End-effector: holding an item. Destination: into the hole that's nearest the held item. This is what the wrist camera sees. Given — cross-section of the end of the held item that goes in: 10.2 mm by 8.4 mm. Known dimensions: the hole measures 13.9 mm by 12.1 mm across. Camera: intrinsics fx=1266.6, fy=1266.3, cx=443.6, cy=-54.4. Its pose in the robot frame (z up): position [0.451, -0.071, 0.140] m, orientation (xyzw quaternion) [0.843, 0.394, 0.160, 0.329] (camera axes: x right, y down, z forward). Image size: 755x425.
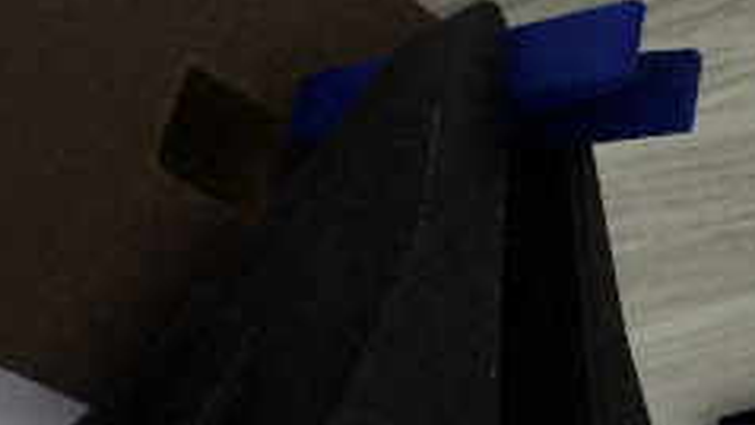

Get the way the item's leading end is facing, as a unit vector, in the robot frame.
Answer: [0.00, -0.94, -0.34]
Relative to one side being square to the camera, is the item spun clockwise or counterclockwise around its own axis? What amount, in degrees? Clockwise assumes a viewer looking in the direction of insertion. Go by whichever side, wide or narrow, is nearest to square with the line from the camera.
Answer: 35° clockwise
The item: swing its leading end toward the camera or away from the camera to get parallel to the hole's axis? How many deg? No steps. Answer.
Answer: 2° toward
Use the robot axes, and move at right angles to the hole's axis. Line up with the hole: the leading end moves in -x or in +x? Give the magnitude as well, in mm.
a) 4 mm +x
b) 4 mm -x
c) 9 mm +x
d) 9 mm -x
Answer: d
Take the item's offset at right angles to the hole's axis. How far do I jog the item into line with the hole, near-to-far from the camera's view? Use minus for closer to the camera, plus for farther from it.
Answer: -11 mm
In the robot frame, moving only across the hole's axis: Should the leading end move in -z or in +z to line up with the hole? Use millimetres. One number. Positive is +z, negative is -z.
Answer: +6
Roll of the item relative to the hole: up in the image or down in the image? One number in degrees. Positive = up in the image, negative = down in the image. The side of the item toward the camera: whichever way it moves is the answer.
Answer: 0
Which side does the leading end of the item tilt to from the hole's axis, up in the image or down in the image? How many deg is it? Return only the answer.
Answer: 2° up
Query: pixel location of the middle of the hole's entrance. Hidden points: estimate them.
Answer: (223, 141)
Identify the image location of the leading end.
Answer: (320, 126)
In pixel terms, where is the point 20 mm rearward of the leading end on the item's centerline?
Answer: (455, 102)
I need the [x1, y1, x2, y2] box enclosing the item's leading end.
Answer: [279, 75, 358, 177]
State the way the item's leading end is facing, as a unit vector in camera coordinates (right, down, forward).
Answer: [-0.73, 0.21, 0.65]
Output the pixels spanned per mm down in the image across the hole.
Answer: 9.7
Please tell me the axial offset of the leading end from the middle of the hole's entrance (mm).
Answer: 3
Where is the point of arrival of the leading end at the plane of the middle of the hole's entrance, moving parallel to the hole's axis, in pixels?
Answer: (302, 130)
